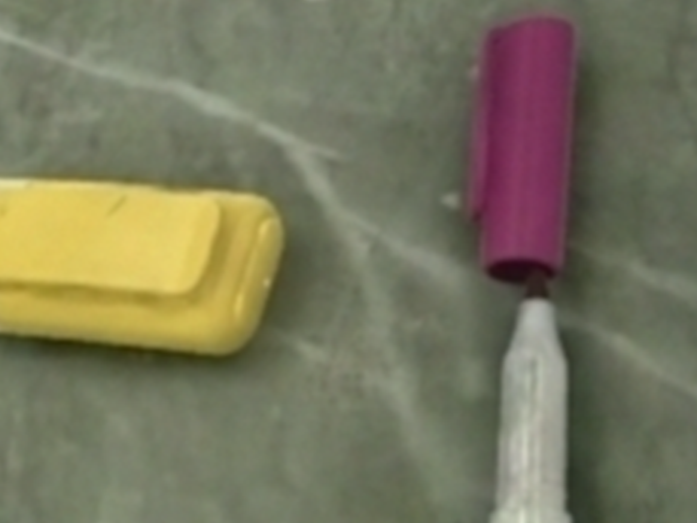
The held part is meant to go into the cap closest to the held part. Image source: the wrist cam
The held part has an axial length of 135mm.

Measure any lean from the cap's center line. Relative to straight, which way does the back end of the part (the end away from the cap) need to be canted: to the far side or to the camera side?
Far side
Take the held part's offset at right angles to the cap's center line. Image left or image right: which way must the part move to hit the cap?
Image left
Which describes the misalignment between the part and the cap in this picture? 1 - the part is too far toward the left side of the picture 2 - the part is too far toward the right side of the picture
2
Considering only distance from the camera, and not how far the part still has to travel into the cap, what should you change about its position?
Move it farther from the camera
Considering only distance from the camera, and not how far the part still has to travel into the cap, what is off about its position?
It is too close to the camera
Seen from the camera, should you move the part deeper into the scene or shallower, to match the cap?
Deeper
